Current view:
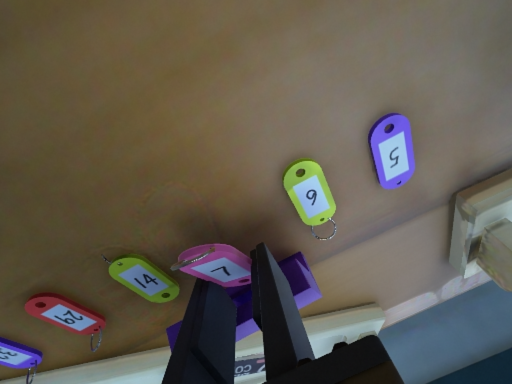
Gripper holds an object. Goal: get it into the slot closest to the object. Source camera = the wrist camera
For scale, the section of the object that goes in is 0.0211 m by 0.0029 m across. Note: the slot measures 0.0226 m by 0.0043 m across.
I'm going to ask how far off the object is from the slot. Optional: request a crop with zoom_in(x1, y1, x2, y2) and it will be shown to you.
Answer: zoom_in(140, 200, 290, 350)
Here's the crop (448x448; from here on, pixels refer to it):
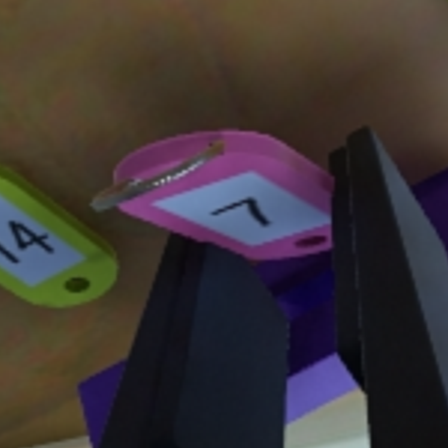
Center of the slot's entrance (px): [336, 280]
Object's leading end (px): [325, 240]
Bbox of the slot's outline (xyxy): [272, 235, 403, 325]
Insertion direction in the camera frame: [0.32, 0.40, 0.86]
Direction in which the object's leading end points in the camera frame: [0.36, 0.44, 0.82]
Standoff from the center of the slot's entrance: 6.5 mm
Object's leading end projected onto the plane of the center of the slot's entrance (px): [338, 246]
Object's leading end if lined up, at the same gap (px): [322, 275]

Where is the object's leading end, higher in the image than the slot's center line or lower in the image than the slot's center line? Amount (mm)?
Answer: 5.1 mm higher

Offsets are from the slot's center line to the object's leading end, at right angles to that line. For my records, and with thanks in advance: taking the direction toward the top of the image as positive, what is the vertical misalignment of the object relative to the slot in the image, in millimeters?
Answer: +5.1 mm

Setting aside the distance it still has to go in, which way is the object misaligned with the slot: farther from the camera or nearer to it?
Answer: Farther

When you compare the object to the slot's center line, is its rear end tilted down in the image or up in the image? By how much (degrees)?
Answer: 2° up

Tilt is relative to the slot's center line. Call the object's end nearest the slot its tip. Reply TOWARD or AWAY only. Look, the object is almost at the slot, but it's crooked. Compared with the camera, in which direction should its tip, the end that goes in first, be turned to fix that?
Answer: AWAY

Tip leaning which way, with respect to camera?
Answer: Toward the camera.

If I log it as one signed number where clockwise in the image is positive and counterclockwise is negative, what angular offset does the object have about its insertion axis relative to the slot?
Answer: 12°

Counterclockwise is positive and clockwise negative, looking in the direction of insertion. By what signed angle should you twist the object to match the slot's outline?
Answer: +12°
